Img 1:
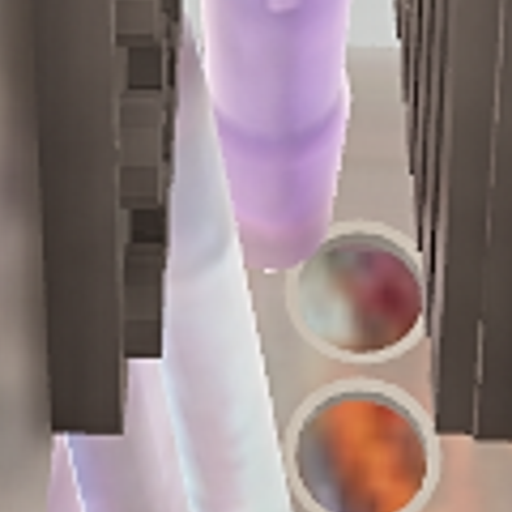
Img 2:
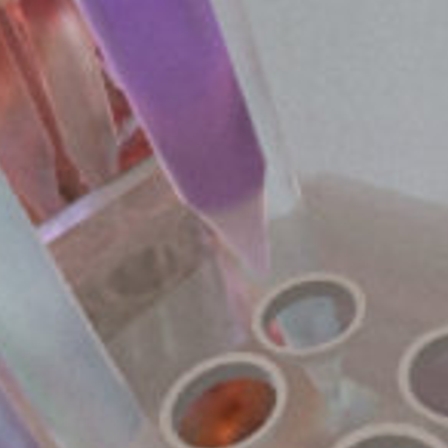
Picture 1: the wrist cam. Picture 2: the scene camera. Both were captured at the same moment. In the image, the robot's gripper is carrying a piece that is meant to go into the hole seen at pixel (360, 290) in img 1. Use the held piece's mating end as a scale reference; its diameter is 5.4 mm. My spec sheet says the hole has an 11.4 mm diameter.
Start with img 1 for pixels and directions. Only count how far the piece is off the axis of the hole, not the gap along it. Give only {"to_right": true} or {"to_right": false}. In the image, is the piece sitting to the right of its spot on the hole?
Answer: {"to_right": false}

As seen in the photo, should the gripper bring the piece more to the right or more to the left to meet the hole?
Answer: It should bring it more to the right.

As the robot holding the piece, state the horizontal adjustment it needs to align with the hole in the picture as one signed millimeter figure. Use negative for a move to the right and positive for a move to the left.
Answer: -8.4 mm

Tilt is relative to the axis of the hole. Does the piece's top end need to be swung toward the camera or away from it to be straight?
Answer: The top end needs to be swung away from the camera.

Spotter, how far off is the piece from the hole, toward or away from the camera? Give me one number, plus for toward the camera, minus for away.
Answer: -1.6 mm
